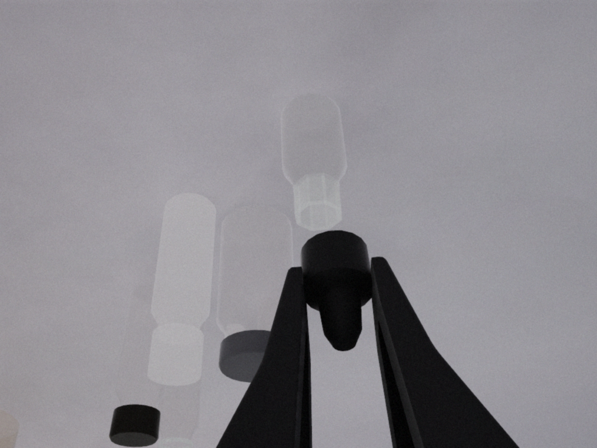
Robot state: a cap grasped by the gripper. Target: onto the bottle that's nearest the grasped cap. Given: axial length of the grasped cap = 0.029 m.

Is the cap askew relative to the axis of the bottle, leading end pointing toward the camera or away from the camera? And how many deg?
Away, 8°

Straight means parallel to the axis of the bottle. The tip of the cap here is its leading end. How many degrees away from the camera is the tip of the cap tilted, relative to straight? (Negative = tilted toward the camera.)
8°

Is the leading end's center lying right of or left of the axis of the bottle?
Right

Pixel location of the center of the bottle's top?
(318, 216)

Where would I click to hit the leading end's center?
(334, 254)

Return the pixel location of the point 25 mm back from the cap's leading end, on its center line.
(341, 329)

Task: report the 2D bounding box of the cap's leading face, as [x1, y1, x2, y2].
[300, 230, 368, 276]

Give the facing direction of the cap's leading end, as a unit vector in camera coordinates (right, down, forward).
[-0.02, -0.69, 0.73]

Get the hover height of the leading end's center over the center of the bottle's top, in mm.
13 mm

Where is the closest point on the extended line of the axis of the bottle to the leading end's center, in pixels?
(321, 254)

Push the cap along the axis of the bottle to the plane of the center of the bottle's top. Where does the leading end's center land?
(330, 216)

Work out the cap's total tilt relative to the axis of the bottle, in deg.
8°
